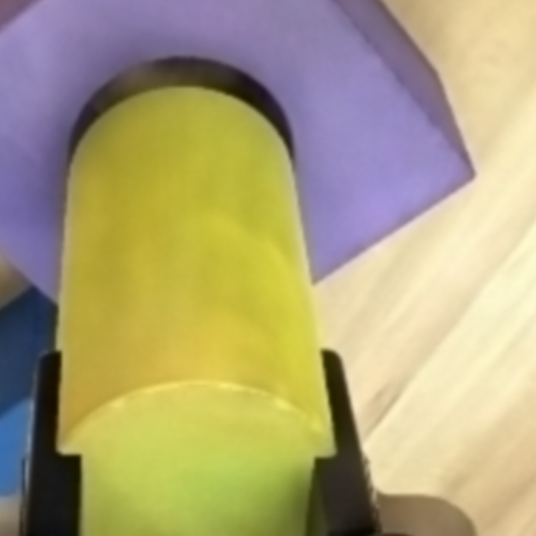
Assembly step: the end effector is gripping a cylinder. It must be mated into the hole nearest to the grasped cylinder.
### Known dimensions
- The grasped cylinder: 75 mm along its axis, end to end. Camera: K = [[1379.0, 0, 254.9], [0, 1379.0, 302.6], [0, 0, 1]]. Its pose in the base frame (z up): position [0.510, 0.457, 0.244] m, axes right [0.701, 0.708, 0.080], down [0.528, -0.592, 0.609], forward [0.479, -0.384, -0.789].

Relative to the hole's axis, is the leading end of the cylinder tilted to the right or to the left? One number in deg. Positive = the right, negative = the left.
0.8

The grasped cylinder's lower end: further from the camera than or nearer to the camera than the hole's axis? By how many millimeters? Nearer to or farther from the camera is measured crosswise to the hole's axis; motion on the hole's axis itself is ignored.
Further, 2 mm

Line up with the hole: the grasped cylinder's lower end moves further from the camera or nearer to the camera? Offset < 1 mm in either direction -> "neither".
Nearer

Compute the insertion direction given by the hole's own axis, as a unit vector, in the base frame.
[0.00, 0.00, -1.00]

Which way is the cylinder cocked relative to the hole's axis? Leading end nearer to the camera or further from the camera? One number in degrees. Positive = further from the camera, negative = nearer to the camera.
-0.1

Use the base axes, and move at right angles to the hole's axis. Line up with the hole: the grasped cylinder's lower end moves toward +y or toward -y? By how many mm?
+y, 1 mm

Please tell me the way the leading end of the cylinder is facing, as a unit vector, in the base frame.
[0.01, 0.01, -1.00]
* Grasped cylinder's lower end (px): (181, 183)
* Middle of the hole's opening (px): (181, 158)
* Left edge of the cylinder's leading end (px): (69, 189)
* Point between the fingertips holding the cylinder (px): (188, 403)
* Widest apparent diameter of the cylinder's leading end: 223 px
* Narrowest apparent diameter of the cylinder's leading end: 187 px
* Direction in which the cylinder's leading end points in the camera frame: [-0.07, -0.61, 0.79]
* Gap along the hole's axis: 5 mm
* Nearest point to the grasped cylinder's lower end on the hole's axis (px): (182, 174)
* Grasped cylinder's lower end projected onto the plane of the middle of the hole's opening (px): (180, 167)
